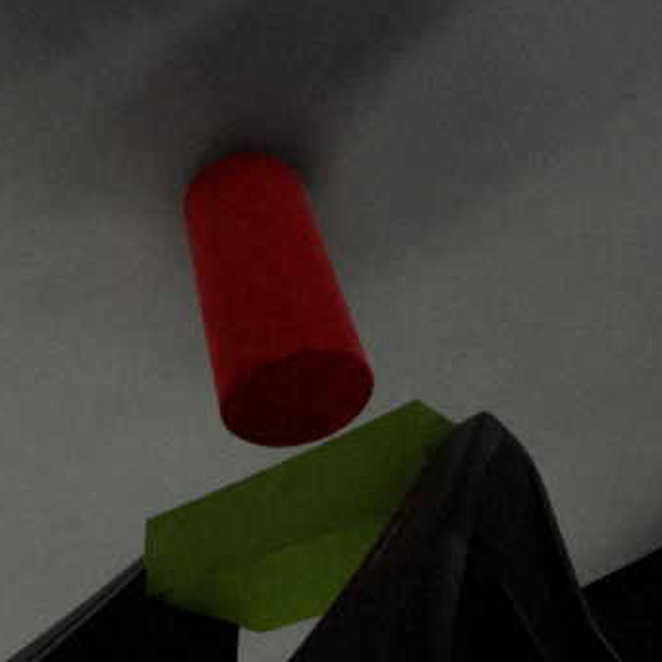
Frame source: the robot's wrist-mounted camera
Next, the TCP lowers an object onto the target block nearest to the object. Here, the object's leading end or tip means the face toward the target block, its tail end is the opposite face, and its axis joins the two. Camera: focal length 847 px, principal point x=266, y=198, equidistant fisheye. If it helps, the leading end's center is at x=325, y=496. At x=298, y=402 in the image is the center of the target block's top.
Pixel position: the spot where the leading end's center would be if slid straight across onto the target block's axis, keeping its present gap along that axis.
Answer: x=322, y=489
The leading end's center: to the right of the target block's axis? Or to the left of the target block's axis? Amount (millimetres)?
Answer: right, 0.1 mm
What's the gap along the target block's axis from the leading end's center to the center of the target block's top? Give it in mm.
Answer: 16.4 mm
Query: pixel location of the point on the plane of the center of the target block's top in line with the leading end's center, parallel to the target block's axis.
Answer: x=301, y=409
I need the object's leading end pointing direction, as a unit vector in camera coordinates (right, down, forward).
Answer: [-0.02, -0.70, 0.72]
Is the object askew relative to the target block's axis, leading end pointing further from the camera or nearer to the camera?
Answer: nearer
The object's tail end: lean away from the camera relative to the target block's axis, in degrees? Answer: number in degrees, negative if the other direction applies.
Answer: 4
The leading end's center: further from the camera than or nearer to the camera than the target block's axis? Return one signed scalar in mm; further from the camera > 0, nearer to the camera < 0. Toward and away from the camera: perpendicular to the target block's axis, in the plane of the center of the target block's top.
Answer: 2.0
